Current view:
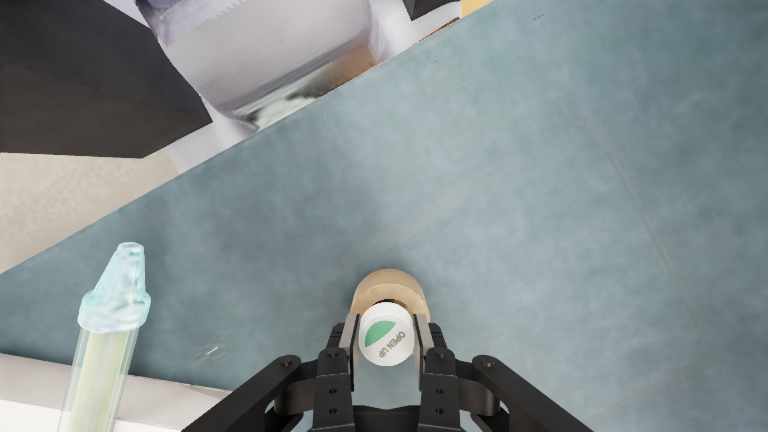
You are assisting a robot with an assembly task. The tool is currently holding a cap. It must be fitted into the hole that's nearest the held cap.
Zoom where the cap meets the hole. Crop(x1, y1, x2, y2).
crop(330, 220, 460, 350)
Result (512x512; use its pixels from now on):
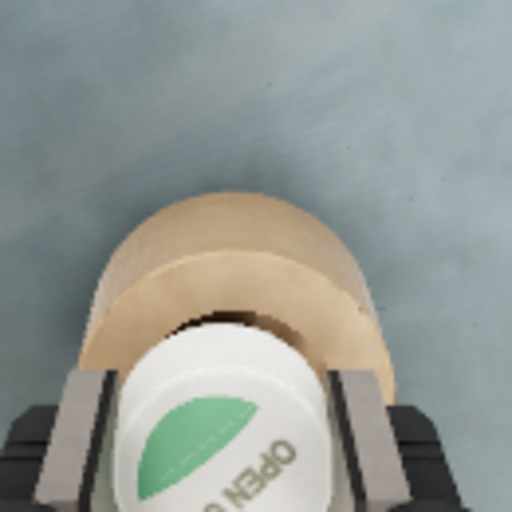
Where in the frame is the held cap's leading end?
(222, 425)
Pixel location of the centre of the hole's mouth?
(234, 406)
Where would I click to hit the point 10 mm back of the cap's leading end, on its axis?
(223, 460)
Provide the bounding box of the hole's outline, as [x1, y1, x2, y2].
[134, 311, 334, 500]
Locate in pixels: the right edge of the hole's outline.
(335, 405)
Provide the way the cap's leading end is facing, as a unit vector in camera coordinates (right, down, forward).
[-0.01, -0.14, 0.99]
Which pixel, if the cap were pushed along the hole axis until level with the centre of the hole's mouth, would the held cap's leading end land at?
(221, 370)
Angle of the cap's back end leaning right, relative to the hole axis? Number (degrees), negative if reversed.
1
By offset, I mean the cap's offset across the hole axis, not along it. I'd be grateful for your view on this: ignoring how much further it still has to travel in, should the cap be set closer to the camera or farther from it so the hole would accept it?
farther
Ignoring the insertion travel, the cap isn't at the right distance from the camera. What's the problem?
It's too close to the camera.
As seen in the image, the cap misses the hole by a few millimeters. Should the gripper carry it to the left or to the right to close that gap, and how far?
To the right, 2 mm
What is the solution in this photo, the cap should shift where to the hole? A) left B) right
B
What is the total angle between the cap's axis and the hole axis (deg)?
1
